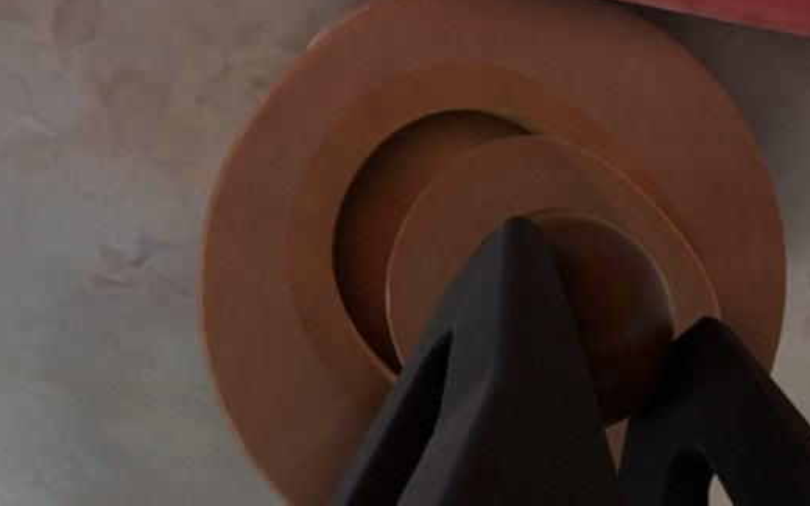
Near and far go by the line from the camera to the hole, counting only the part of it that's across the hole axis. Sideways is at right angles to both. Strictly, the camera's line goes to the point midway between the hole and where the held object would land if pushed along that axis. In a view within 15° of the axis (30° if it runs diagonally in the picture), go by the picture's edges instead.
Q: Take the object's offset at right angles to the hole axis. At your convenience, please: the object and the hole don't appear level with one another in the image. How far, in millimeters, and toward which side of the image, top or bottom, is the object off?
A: Toward the bottom, 1 mm
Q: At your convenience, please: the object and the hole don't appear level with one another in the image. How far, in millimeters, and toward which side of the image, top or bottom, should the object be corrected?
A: Toward the top, 1 mm
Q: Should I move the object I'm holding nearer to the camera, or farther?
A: I should move it nearer.
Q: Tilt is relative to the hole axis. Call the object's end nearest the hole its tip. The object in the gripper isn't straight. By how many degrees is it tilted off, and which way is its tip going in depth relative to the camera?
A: 7°, tip toward the camera
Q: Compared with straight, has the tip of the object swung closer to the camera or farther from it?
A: closer
